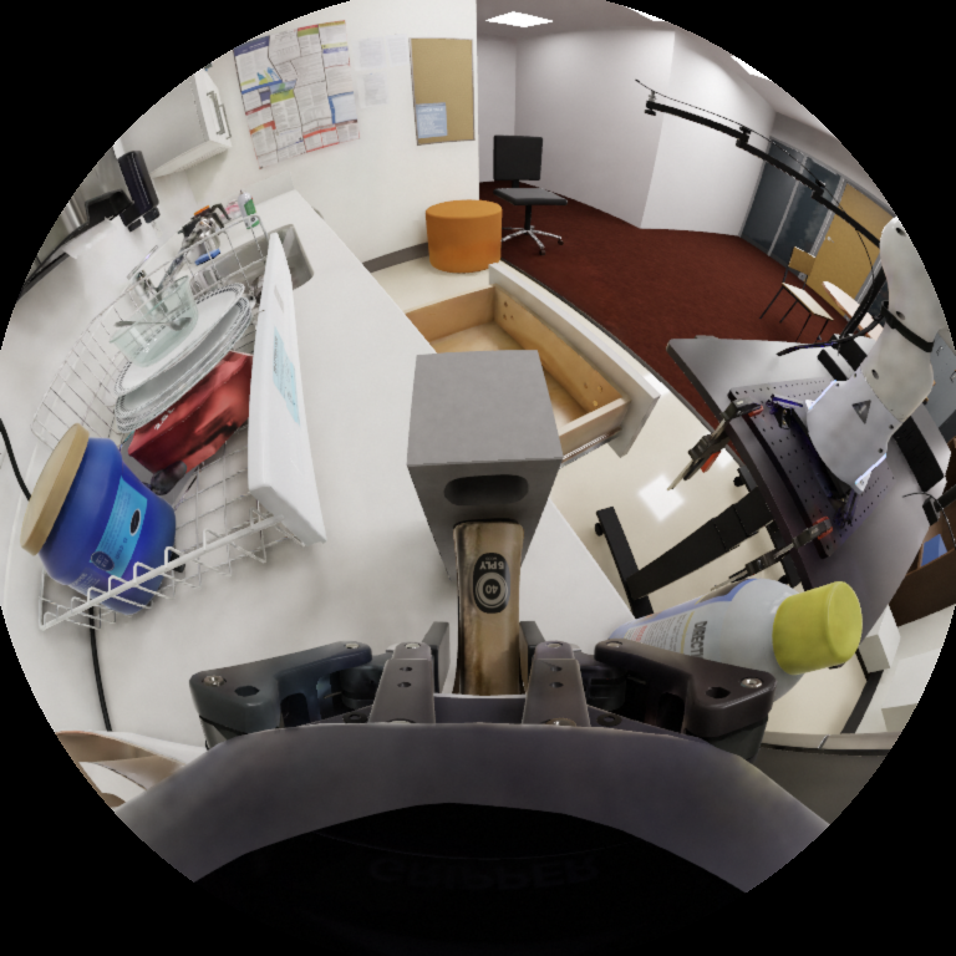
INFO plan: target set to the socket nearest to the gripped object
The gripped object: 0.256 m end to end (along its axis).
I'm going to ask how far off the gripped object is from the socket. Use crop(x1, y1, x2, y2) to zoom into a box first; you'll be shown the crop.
crop(310, 370, 640, 700)
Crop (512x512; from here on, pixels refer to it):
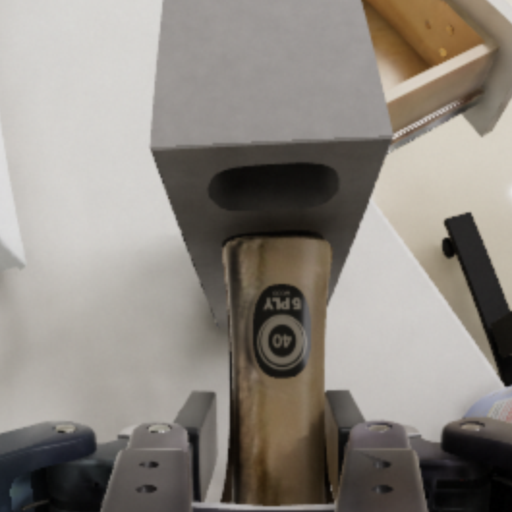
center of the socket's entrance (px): x=272, y=246
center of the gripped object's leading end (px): x=277, y=248
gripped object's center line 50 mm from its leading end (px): x=275, y=414
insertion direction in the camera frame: [-0.05, -0.87, 0.50]
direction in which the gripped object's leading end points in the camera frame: [0.02, -0.87, 0.50]
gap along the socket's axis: 4.8 mm
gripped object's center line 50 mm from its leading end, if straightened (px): x=288, y=414
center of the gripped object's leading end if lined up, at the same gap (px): x=273, y=260
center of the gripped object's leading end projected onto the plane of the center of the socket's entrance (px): x=276, y=233
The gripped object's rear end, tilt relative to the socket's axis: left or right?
left
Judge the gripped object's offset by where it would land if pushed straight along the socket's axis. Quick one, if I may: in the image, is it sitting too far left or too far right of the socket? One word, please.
right
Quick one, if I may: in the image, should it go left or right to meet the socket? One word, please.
left
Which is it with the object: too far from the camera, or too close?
Too close to the camera, 11.1 mm.
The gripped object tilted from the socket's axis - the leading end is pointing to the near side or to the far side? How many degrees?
0°
